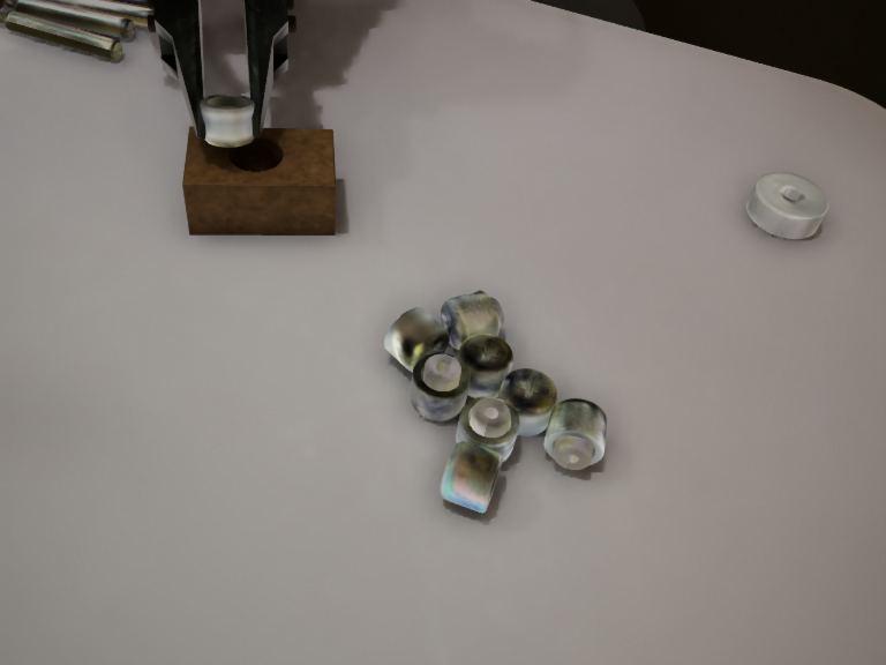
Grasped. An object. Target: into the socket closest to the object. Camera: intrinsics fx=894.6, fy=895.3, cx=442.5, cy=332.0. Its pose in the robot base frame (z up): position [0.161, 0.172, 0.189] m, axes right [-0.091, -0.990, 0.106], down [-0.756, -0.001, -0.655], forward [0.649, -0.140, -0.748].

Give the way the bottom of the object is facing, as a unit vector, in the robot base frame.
[-0.33, -0.02, -0.95]
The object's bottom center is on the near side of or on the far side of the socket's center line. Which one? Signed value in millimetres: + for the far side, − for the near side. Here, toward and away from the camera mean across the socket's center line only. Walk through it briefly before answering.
Bottom at (229, 141), socket at (256, 154)
Gap along the axis ≈ 6.2 mm
Pushed straight in, it lands at (231, 158)
Its miss has a component of 3.6 px to the near side
Scale that way ≈ 2.14 px/mm
Offset = 3.6 / 2.14 = 1.7 mm
=> -1.7
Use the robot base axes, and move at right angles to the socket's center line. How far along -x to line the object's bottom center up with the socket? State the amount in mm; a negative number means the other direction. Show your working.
Move right ≈ 7.2 mm, along [0.10, -1.00, 0.00]
Move to the far side ≈ 1.7 mm, along [1.00, 0.10, 0.00]
x: 7.2 × 0.1 + 1.7 × 1.0 = 2.4 mm
=> -2.4
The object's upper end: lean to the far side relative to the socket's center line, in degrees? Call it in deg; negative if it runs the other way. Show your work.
Bottom at (229, 141)
10 mm back along its center line: (227, 107)
If it were straight, that would be at (227, 112)
The difference has a component of 6.9 px to the far side
At about 2.12 px/mm, that's 6.9 / 2.12 = 3.3 mm
Its upper end leans asin(3.3 / 10) = 19° that way, so its bottom points to the near side
=> +19
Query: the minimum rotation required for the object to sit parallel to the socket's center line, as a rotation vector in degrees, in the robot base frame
[1, -19, 0]
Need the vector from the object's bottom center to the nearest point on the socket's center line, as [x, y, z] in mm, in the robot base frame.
[2.4, -7.0, 0.0]
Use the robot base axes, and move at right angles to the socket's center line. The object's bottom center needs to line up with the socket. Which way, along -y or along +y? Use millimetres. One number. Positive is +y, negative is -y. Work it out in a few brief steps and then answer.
Move right ≈ 7.2 mm, along [0.10, -1.00, 0.00]
Move to the far side ≈ 1.7 mm, along [1.00, 0.10, 0.00]
y: 7.2 × -1.0 + 1.7 × 0.1 = -7.0 mm
=> -7.0
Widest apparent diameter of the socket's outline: 55 px
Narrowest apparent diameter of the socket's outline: 34 px
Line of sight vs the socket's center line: 52°
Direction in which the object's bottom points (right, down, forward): [-0.05, 0.86, 0.50]
